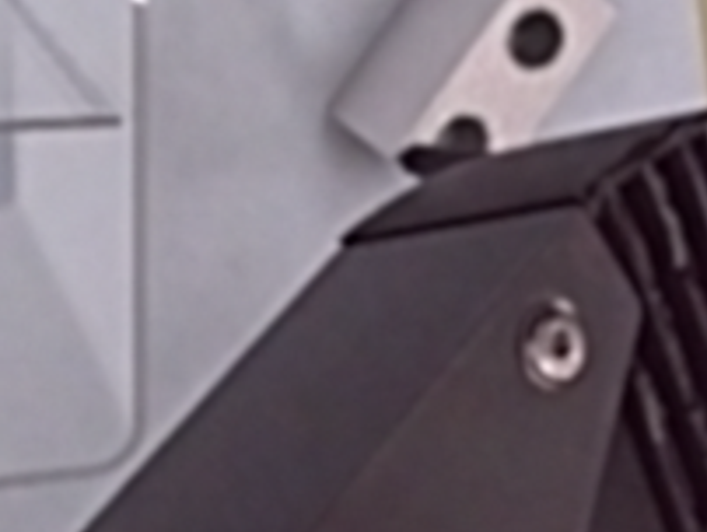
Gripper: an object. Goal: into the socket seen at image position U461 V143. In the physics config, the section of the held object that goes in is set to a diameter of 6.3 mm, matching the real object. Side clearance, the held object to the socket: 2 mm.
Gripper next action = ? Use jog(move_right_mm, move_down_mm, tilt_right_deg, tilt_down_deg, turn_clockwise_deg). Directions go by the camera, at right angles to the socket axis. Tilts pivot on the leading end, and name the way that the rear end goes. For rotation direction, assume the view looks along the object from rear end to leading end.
jog(10.0, -1.7, -3, 12, 0)
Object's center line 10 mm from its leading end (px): (433, 163)
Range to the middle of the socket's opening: 25.5 cm
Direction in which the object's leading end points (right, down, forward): [-0.34, -0.07, 0.94]
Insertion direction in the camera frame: [-0.31, -0.27, 0.91]
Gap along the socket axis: 0.7 mm
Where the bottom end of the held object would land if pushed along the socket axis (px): (406, 157)
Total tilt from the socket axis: 12°
